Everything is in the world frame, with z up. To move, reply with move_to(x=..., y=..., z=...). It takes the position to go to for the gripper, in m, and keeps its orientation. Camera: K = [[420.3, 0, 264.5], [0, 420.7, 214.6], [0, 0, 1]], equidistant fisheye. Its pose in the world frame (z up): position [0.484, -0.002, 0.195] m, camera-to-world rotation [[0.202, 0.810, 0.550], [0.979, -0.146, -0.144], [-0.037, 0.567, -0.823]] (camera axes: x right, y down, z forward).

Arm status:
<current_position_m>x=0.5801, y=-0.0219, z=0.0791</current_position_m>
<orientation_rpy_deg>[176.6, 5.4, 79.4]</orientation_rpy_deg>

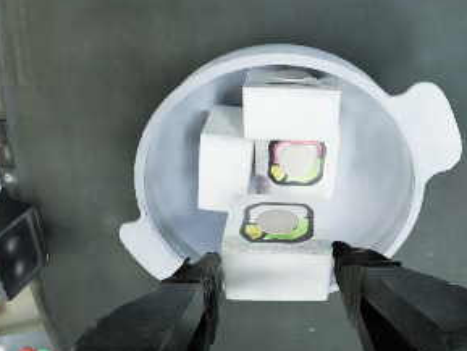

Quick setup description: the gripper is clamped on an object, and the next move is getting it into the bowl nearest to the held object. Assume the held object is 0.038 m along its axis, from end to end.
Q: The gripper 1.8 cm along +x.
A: move_to(x=0.5981, y=-0.0219, z=0.0791)

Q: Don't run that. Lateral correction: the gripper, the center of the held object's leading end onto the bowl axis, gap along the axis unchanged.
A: move_to(x=0.5724, y=-0.0199, z=0.0791)
